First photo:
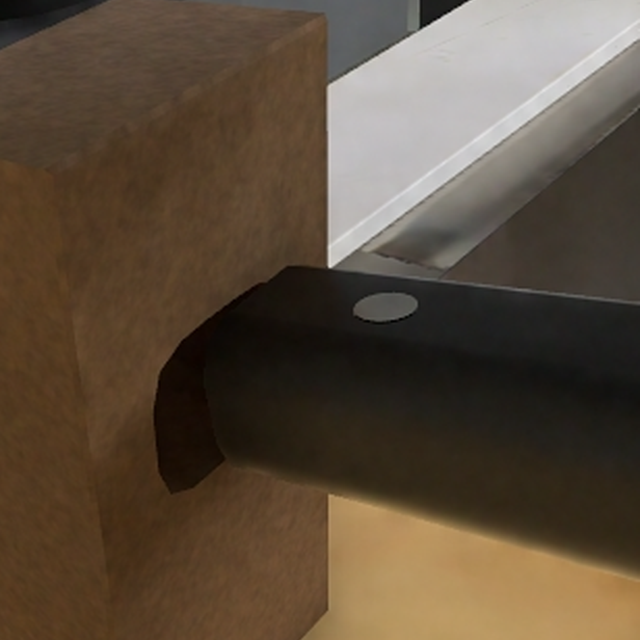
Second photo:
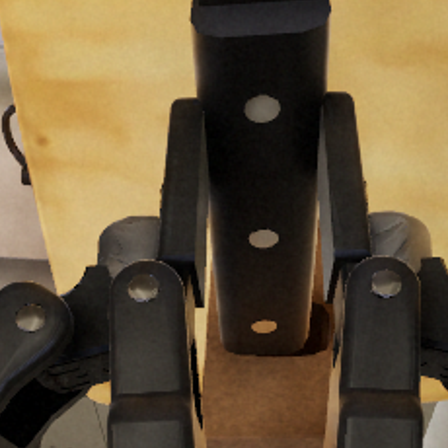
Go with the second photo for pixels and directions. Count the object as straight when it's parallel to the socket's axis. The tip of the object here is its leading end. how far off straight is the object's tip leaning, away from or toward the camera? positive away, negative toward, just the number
+9°
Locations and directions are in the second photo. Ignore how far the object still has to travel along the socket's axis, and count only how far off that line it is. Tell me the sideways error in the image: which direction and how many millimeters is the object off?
Left, 6.2 mm
